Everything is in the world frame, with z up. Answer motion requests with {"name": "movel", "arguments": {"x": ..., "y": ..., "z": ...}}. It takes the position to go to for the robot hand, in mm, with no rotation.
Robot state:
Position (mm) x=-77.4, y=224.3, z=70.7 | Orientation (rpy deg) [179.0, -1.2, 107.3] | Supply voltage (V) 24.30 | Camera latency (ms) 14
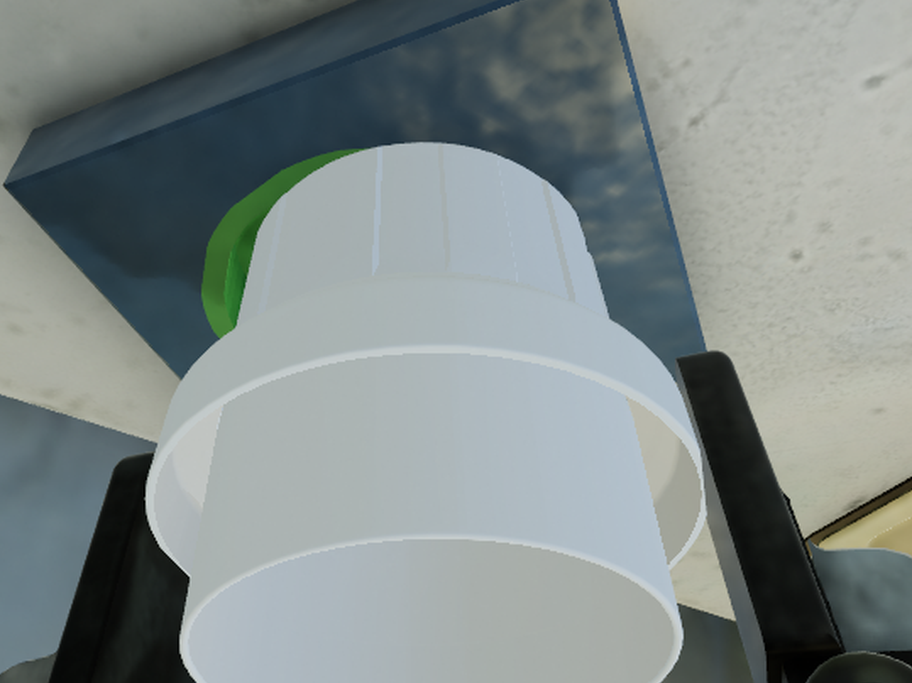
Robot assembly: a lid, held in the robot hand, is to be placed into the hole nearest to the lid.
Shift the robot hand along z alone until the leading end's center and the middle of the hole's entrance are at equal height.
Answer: {"name": "movel", "arguments": {"x": -77.4, "y": 224.3, "z": 67.6}}

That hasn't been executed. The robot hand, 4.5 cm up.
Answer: {"name": "movel", "arguments": {"x": -77.4, "y": 224.3, "z": 115.7}}

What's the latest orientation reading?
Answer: [179.0, -1.2, 107.3]
